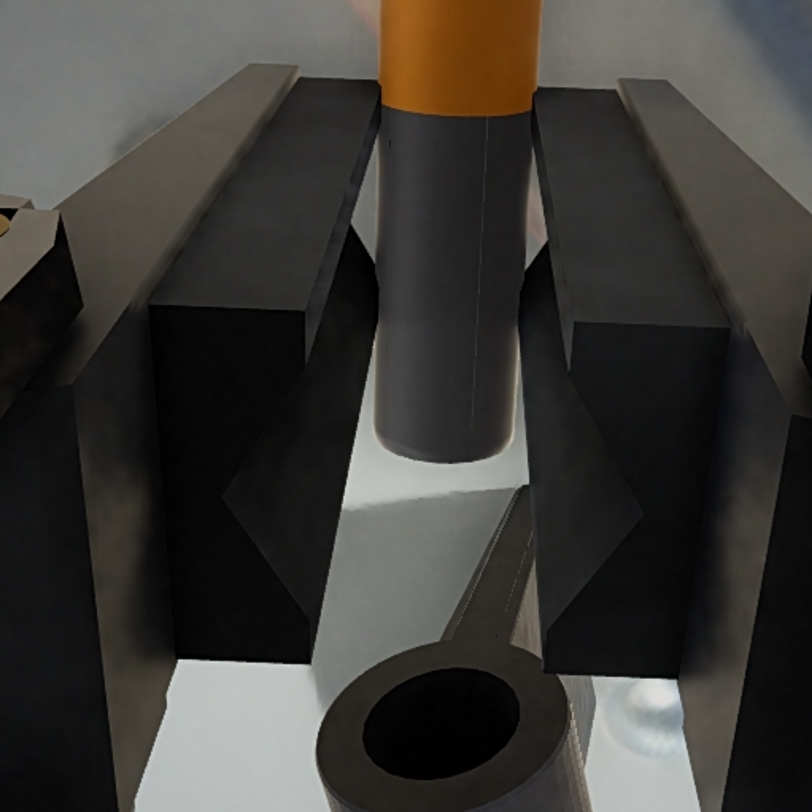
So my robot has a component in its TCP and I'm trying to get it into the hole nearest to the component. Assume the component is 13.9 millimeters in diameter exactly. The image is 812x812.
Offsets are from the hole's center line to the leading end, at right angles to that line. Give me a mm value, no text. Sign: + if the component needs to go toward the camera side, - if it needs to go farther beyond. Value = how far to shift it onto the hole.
7.8

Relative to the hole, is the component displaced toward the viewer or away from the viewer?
Away from the viewer

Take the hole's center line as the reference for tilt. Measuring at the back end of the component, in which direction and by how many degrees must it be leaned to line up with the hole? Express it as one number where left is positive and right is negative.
+13.9°

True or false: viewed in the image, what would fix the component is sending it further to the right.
False
